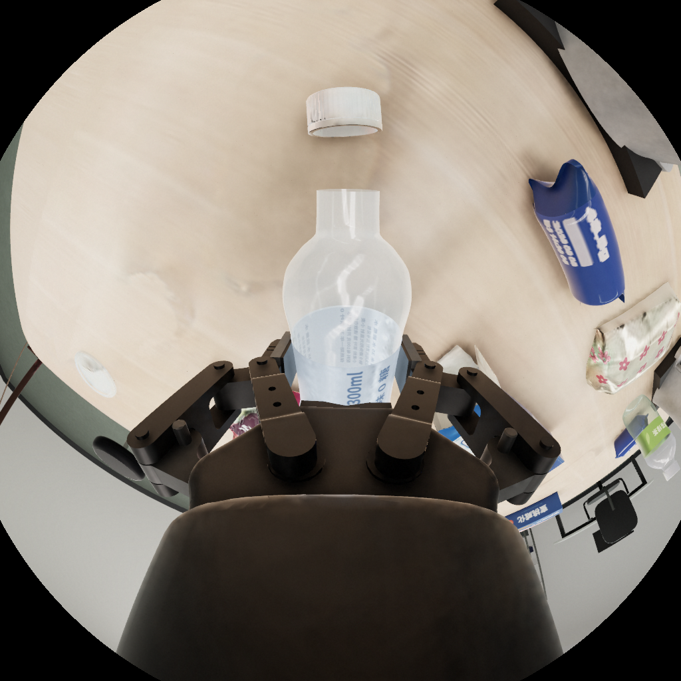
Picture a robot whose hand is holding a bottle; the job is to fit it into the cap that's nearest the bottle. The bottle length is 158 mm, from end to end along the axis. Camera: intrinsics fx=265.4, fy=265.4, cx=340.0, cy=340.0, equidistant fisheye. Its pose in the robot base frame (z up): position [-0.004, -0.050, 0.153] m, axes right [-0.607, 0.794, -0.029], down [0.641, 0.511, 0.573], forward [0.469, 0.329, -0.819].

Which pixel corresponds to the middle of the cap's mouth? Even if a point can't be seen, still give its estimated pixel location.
(345, 131)

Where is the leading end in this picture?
(348, 189)

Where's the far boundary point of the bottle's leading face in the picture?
(348, 188)

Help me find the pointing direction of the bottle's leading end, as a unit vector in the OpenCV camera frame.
[0.00, -0.82, -0.57]

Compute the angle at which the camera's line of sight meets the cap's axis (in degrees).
80°

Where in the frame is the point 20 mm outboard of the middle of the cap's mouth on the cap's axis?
(347, 174)

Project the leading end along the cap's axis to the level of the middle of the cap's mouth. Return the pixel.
(344, 127)

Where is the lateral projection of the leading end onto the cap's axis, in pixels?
(348, 189)

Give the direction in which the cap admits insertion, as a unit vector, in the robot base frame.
[-0.76, -0.65, 0.00]

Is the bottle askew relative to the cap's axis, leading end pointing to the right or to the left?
Right

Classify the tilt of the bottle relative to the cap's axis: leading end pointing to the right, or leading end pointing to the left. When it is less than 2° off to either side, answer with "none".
Right

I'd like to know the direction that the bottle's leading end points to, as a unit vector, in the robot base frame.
[-0.79, -0.61, 0.00]

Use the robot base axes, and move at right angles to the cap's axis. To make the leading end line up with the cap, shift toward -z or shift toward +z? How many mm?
Unclear from this view: somewhere between 13.0 mm -z and 2.0 mm -z. A closer look or another angle would help.

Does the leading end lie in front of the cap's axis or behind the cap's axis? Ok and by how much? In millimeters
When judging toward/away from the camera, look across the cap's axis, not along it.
Unclear from this view: probably between 14.0 mm in front and 3.0 mm in front. A closer look or another angle would help.
